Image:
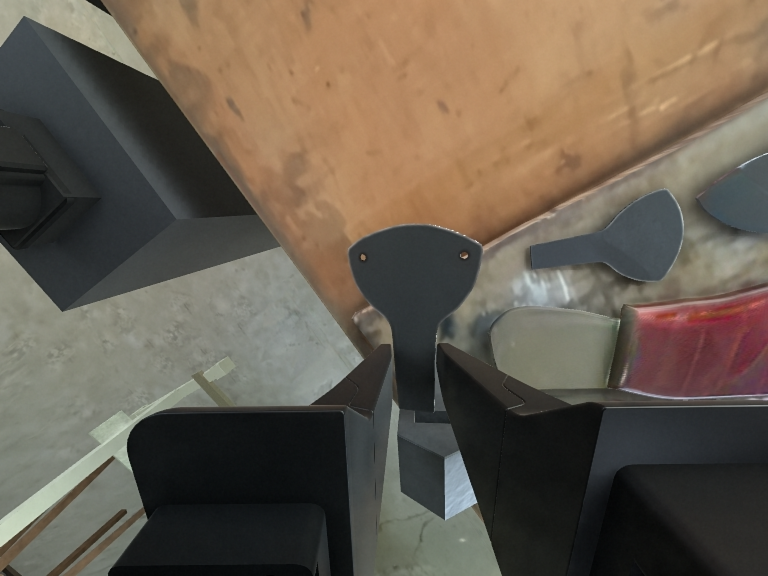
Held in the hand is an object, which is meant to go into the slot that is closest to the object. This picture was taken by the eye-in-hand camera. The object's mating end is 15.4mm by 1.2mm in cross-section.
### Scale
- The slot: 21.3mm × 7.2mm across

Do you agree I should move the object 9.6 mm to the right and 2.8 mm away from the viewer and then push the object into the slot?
No. Swing the object's rear end 5° toward the viewer, pivoting on its leading end. Turn it 9° anticlockwise, as seen from its rear end. Then make that move, and slide it straight in.
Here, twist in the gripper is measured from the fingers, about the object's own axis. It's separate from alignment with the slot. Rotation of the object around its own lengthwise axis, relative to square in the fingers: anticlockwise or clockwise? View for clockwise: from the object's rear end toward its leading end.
clockwise
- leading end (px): x=416, y=410
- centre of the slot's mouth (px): x=440, y=416
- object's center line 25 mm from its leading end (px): x=414, y=352
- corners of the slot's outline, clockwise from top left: x=414, y=410, x=465, y=411, x=468, y=424, x=414, y=422
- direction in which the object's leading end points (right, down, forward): [0.06, 0.98, 0.20]
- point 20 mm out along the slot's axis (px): x=439, y=374
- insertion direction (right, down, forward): [0.07, 0.96, 0.27]
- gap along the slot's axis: 5.3 mm
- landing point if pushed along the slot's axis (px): x=416, y=421
